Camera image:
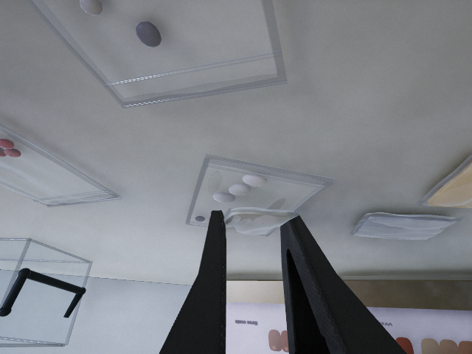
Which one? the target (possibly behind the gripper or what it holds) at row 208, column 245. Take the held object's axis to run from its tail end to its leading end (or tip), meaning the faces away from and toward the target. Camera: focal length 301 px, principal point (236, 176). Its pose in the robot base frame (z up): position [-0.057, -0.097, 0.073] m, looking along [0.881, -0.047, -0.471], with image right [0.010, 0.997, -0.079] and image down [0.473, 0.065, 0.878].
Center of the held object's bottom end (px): (252, 216)
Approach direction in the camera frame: [0.08, -0.88, 0.47]
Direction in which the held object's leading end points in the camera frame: [0.00, -0.93, 0.36]
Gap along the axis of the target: 3.8 mm
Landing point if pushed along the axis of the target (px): (252, 208)
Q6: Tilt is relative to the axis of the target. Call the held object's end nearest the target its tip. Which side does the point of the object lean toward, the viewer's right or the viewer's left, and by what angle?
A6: The viewer's left, 4°
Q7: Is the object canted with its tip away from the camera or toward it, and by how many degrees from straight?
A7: Tip toward the camera, 7°
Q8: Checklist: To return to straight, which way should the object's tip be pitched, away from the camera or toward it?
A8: The tip should be pitched 7° away from the camera.
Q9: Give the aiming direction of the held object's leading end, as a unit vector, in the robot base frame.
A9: [-0.13, -0.08, -0.99]
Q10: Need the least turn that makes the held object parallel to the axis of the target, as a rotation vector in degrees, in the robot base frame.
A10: [5, -7, 0]
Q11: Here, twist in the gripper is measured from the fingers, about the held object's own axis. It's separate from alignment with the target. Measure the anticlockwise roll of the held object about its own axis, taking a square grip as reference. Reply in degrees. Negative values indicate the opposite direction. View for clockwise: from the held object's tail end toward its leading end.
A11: -5
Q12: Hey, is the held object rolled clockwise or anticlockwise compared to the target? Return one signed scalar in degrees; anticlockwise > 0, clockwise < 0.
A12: 2
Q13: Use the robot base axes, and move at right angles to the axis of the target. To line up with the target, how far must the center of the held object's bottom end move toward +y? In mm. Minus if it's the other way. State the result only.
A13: -3.2
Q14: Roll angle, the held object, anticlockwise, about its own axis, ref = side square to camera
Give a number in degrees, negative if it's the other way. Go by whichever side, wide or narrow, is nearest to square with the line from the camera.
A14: -14
